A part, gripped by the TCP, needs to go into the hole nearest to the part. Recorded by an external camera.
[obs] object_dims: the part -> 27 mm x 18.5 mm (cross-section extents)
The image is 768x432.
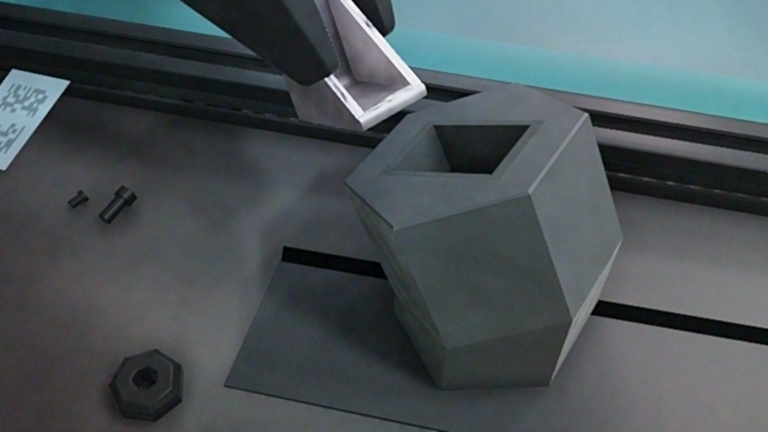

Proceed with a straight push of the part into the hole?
No. Tilt the part's tail end 5° left and 6° closer to the camera, pivoting on its leading end. Roll it 15° counterclockwise, as seen from its tail end. Shift the part 17.7 mm right and 6.9 mm closer to the camera. Then guide it straight in.
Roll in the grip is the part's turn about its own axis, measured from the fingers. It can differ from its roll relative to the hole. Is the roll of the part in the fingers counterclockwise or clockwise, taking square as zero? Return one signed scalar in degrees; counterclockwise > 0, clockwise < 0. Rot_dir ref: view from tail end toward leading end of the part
-17
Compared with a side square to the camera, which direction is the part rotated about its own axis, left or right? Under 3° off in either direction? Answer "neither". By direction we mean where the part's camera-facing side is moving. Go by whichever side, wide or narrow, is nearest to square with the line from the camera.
Right
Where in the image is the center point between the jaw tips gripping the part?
(352, 57)
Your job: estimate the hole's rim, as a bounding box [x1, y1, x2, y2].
[391, 124, 531, 174]
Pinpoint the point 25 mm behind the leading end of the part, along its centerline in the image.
(326, 4)
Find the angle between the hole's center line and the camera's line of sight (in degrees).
62°
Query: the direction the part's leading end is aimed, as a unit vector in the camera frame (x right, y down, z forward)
[0.29, 0.86, 0.42]
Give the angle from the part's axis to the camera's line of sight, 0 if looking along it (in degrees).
72°
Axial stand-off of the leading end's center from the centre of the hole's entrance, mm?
15.7 mm
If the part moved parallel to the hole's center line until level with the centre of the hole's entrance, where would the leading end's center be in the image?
(385, 163)
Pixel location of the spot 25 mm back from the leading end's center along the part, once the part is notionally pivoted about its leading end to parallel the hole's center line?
(318, 10)
